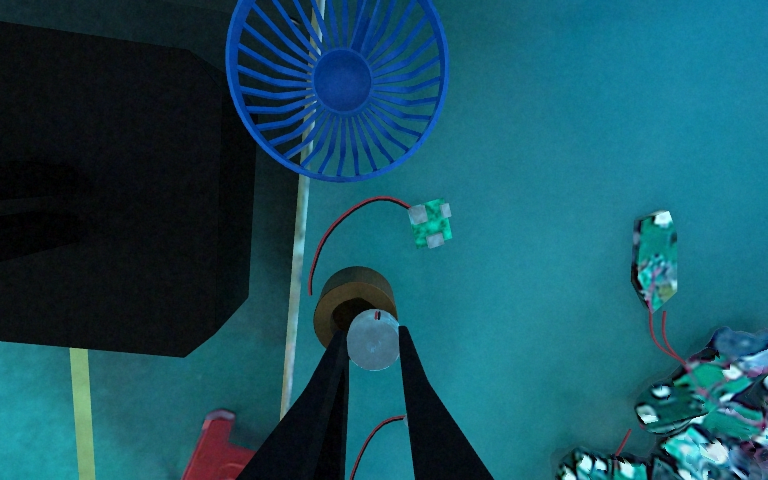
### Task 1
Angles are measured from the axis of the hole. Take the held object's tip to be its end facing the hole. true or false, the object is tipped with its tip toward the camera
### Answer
false

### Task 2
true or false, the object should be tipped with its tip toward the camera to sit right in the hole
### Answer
true

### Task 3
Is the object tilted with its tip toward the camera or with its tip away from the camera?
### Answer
It's tilted 6° with its tip away from the camera.

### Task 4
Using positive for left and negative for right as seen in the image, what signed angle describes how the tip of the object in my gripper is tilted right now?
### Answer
-4°

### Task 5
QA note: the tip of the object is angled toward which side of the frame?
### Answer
Right

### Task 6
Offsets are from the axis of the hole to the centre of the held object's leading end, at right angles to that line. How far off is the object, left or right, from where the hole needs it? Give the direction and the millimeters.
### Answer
9.0 mm right

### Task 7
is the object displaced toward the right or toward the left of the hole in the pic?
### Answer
toward the right

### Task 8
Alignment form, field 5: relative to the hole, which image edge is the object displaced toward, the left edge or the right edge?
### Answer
Right edge

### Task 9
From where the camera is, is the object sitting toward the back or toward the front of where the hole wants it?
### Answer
back

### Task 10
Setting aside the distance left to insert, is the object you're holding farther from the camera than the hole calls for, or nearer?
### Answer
Farther
